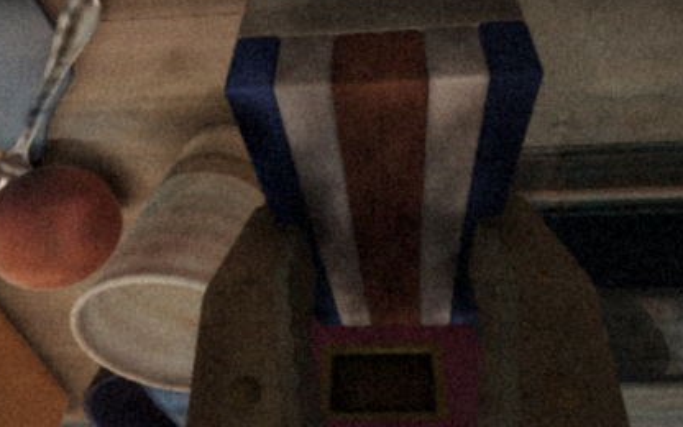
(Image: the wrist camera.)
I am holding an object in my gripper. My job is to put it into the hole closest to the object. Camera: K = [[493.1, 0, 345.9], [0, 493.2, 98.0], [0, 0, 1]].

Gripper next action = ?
Shift the object 1.1 cm left and 0.1 cm down in the image. Then guide it straight in.
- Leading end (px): (393, 284)
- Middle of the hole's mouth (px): (382, 379)
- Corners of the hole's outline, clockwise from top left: (331, 349), (431, 347), (437, 412), (329, 412)
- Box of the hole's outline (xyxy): [329, 347, 437, 412]
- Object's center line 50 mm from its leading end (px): (389, 219)
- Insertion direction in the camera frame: [0.10, 0.68, 0.73]
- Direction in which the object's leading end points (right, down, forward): [0.09, 0.68, 0.73]
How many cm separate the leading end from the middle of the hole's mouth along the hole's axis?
Can't tell exactly when looking along the axis: roughly 12.1 to 15.5 cm. A side view would help.
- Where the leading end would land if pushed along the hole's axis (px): (400, 375)
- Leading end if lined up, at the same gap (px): (365, 289)
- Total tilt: 0.5°
